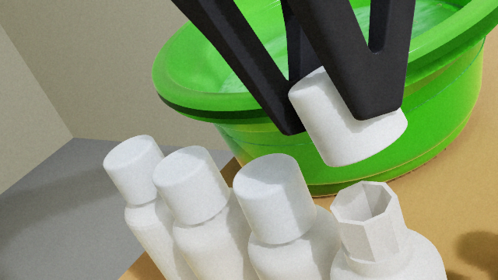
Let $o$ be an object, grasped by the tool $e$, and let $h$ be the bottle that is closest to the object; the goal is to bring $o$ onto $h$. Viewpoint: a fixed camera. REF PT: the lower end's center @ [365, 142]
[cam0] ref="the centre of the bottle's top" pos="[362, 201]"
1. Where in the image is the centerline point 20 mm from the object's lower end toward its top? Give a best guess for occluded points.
[331, 80]
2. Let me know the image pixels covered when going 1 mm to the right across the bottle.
3.4
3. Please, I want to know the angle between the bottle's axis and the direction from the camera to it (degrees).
50°
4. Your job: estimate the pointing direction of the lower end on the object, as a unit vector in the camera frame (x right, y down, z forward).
[0.51, 0.84, 0.20]
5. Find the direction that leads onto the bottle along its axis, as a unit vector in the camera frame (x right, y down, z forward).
[0.35, 0.81, 0.48]
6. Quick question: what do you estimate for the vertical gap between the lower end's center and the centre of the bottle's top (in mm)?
19.4 mm
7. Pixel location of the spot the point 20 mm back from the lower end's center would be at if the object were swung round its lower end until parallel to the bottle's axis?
[346, 80]
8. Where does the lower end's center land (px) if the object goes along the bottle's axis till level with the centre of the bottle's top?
[380, 194]
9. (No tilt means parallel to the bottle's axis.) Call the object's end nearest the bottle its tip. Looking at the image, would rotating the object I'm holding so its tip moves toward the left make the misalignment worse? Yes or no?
No
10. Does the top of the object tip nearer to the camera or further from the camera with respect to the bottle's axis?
Further
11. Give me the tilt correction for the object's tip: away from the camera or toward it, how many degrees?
Away from the camera, 15°
